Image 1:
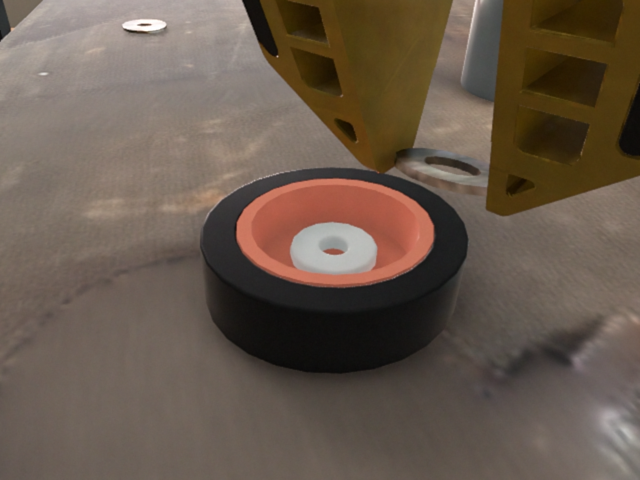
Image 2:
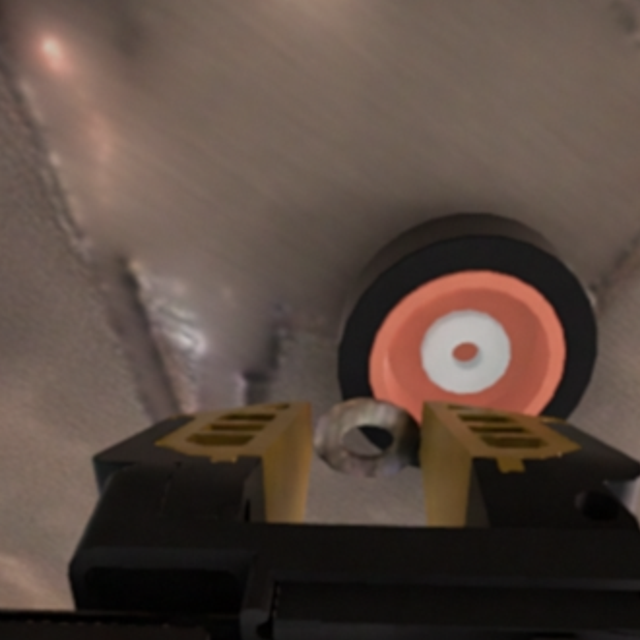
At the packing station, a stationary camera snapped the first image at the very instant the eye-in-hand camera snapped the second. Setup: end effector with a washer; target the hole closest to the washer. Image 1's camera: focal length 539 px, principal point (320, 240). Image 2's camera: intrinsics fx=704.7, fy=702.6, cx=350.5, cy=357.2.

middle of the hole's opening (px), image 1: (335, 223)
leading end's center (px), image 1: (449, 174)
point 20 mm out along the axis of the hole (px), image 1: (339, 155)
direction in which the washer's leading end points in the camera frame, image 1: [-0.17, 0.89, 0.42]
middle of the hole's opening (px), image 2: (467, 366)
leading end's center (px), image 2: (367, 436)
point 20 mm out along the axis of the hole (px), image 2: (476, 407)
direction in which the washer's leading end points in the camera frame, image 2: [0.03, -0.65, 0.76]
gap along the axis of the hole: 21.2 mm
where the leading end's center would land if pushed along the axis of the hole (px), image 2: (368, 391)
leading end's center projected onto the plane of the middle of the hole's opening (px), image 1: (435, 248)

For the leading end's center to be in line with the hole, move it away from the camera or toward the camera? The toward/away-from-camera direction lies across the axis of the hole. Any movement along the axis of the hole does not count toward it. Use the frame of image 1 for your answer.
away

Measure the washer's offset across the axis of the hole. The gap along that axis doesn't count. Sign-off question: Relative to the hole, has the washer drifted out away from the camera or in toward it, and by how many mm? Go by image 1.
In toward the camera, 5.9 mm

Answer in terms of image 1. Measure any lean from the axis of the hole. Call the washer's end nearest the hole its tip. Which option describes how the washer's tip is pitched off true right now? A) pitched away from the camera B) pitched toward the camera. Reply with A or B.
B

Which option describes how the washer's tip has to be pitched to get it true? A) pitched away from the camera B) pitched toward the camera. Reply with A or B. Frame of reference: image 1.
A

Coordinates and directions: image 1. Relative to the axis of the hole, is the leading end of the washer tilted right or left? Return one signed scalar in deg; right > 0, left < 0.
-6

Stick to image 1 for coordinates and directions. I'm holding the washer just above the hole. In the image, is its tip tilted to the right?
No

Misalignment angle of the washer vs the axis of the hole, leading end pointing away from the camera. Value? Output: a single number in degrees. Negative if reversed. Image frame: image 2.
-12

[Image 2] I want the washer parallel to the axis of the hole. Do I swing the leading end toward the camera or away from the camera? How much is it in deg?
12 degrees away
